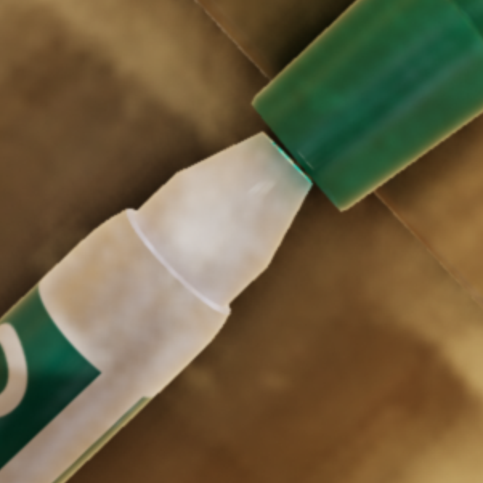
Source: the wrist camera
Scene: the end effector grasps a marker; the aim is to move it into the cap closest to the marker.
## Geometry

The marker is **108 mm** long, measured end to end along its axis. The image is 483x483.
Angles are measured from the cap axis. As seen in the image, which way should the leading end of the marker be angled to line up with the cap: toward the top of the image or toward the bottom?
bottom
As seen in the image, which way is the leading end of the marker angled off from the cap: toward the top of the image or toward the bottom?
top
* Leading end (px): (287, 157)
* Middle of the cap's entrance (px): (296, 157)
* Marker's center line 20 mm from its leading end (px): (156, 282)
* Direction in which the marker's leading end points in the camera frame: [0.72, -0.69, 0.00]
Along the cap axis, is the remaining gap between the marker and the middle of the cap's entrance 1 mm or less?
Yes
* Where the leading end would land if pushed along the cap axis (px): (292, 153)
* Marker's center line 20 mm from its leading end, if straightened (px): (148, 273)
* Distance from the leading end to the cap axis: 0.0017 m
